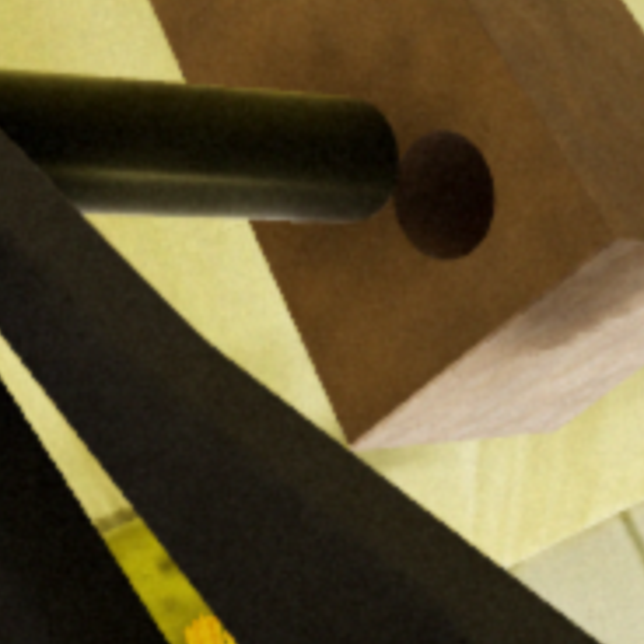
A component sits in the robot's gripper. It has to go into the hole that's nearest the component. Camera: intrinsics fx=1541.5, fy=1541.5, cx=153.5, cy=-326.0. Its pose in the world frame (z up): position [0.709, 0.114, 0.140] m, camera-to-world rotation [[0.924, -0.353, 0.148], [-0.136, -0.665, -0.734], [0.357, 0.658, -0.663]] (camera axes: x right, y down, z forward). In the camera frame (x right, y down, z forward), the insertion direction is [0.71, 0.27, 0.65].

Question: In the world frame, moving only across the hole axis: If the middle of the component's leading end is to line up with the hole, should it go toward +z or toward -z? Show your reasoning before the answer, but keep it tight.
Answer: Move toward the bottom of the picture ≈ 3.0 mm, along [-0.46, -0.40, 0.79]
Move away from the viewer ≈ -4.2 mm, along [-0.60, -0.52, -0.61]
z: 3.0 × 0.79 + -4.2 × -0.61 = 4.9 mm
Answer: +z
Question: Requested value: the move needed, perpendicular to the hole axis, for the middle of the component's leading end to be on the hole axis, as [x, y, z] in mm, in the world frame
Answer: [1.1, 1.0, 4.9]
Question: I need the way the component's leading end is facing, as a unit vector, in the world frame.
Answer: [0.68, -0.73, -0.03]
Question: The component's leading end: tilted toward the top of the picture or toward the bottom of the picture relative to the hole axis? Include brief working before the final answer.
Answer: Leading end at [354, 159]
30 mm back along its center line: [165, 153]
If it were straight, that would be at [167, 139]
The difference has a component of 13.4 px toward the bottom of the picture
At about 10.42 px/mm, that's 13.4 / 10.42 = 1.3 mm
Its rear end leans asin(1.3 / 30) = 2° that way, so its leading end points toward the top of the picture
Answer: up
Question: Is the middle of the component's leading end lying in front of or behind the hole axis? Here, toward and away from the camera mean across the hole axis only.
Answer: behind
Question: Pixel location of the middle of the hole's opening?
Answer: [442, 194]
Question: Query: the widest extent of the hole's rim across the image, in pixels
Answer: 131 px
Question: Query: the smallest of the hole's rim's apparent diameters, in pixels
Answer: 101 px
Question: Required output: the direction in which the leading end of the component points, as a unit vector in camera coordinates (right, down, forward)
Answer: [0.72, 0.23, 0.66]
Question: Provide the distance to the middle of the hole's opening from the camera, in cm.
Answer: 19.1 cm
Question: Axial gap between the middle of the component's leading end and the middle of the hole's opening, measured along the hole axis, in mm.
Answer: 11.3 mm
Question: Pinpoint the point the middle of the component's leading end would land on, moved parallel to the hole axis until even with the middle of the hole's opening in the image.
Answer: [414, 165]
